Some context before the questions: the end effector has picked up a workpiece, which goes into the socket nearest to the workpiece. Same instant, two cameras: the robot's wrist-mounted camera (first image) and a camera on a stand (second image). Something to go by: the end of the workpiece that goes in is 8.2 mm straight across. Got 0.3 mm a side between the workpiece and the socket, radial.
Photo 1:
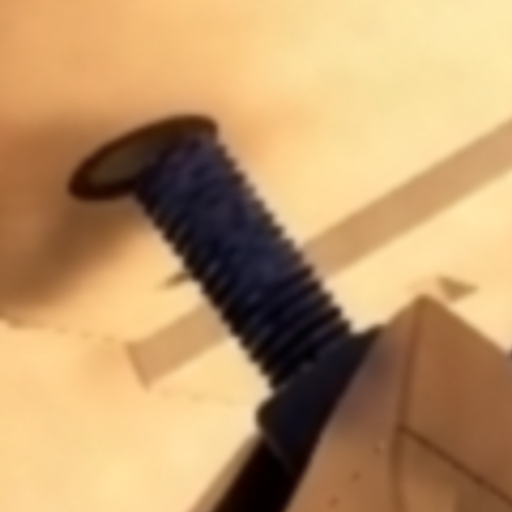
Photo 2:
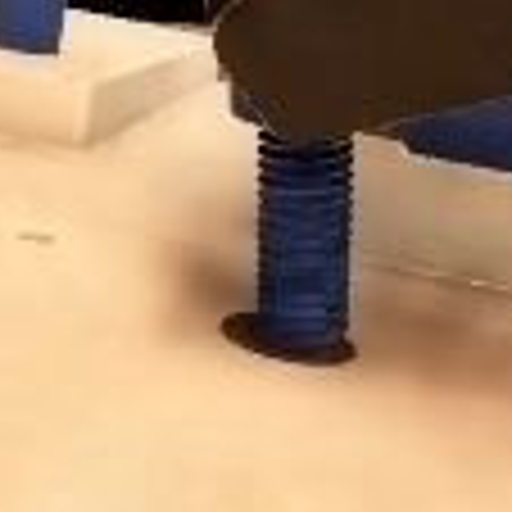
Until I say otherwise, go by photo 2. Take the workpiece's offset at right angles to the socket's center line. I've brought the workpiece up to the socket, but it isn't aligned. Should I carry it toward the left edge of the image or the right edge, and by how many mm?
The left edge, 1.1 mm

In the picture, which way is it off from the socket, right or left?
right

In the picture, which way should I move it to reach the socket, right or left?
left

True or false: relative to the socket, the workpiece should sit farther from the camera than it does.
True

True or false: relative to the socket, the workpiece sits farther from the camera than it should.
False

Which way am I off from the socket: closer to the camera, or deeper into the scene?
Closer to the camera.

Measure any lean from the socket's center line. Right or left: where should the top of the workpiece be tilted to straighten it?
right

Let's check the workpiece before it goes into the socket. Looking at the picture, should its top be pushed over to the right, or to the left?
Right

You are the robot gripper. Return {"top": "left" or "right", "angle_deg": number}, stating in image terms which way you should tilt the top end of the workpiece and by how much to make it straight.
{"top": "right", "angle_deg": 9}

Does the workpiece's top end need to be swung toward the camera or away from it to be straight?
The top end needs to be swung away from the camera.

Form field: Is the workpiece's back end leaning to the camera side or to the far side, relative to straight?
The back end leans 7° to the camera side.

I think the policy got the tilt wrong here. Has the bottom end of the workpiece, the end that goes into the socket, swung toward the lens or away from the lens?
away
